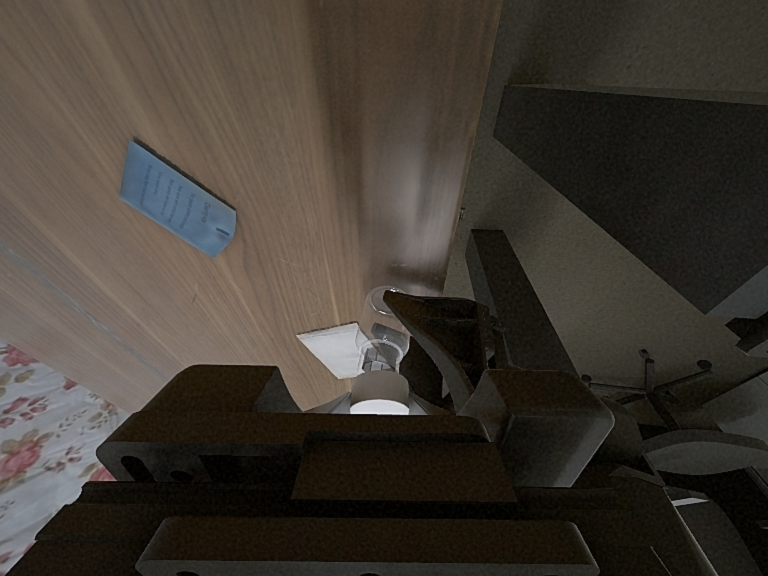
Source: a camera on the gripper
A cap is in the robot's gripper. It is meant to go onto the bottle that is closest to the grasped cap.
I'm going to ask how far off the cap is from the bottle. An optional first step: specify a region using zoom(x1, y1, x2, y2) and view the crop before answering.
zoom(330, 320, 440, 430)
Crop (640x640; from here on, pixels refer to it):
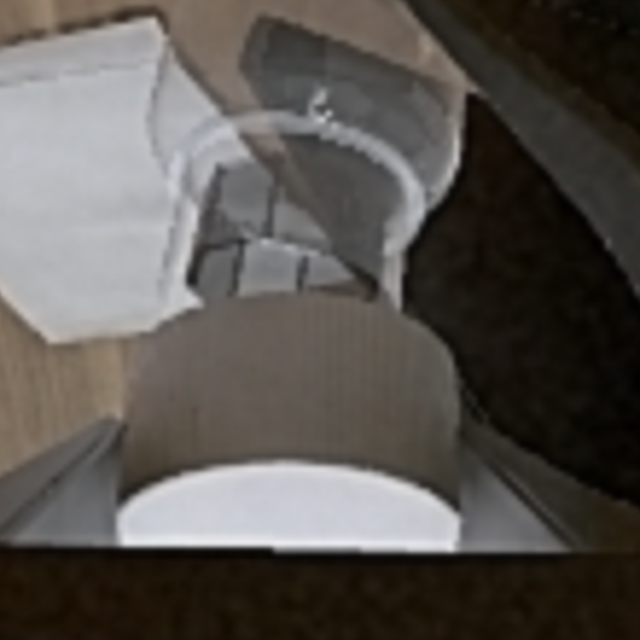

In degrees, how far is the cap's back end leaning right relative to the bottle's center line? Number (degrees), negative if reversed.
7

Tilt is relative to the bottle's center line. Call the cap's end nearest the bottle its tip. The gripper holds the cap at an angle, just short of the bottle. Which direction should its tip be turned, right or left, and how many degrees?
Right, 7 degrees

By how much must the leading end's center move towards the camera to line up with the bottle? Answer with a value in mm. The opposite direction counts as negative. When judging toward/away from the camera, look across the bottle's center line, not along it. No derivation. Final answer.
-17.6

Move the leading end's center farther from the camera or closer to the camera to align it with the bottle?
Farther

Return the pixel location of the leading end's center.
(291, 375)

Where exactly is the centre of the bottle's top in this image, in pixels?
(279, 289)

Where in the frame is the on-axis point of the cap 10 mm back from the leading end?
(289, 465)

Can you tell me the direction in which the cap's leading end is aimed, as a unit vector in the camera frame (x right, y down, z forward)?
[0.01, -0.66, 0.75]

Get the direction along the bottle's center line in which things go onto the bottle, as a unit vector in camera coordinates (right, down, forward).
[0.13, -0.65, 0.75]

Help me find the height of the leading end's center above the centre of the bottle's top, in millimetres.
20.4

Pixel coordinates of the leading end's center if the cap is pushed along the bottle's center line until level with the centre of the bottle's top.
(314, 219)
